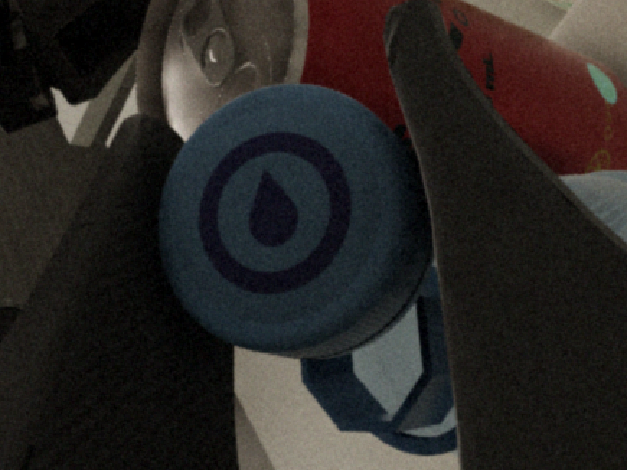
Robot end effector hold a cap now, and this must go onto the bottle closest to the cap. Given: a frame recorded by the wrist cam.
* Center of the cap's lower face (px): [313, 232]
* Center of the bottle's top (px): [357, 342]
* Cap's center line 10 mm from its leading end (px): [283, 217]
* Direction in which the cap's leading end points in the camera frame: [0.39, 0.20, 0.90]
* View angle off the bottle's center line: 42°
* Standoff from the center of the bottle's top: 12.0 mm
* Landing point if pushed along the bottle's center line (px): [376, 237]
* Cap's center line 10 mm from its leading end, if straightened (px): [252, 227]
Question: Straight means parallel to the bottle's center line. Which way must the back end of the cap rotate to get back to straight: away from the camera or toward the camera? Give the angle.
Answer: Away from the camera, 25°
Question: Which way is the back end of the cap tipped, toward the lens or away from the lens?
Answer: Toward the lens
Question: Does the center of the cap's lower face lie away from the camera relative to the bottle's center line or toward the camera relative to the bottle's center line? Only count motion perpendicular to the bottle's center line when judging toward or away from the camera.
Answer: Toward
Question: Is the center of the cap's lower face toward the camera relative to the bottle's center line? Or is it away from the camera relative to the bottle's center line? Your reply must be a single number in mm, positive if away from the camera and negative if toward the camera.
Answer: -3.4
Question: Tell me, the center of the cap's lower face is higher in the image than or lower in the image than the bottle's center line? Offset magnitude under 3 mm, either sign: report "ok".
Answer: Higher
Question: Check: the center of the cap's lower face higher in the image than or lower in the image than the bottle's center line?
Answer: Higher
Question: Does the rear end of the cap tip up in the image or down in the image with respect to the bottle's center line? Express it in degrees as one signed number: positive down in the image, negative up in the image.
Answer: -6
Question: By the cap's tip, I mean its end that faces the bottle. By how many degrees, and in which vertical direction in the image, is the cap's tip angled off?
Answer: 6° down
